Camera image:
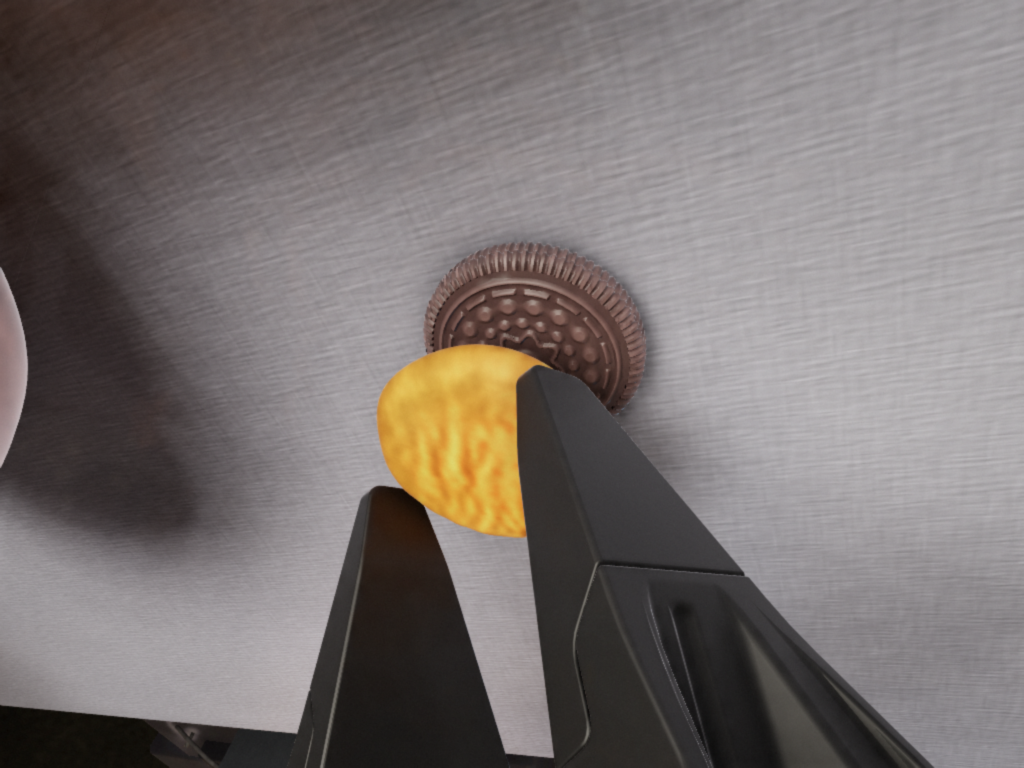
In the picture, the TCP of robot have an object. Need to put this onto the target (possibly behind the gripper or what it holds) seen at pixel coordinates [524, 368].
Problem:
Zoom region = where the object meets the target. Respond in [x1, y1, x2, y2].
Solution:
[290, 250, 680, 640]
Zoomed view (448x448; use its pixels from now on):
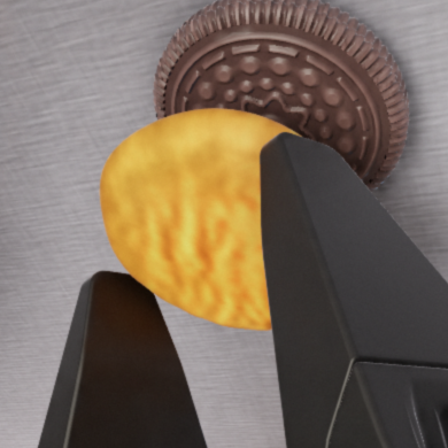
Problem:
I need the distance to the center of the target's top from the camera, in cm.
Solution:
12.5 cm
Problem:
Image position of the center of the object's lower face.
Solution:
[239, 217]
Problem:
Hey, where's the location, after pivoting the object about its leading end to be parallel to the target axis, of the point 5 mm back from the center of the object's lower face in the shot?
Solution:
[231, 240]
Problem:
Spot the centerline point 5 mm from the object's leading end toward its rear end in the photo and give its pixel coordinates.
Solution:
[231, 239]
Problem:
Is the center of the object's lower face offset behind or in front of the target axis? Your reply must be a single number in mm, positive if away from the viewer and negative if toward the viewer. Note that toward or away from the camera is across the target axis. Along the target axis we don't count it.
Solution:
+5
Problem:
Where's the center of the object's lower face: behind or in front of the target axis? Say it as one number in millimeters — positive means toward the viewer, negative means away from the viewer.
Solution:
-5
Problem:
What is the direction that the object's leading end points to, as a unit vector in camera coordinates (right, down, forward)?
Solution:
[0.26, -0.62, 0.74]
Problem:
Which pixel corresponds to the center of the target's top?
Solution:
[269, 135]
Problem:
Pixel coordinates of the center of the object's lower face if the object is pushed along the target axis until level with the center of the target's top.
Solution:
[261, 157]
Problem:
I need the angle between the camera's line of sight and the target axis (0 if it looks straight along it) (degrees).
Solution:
40
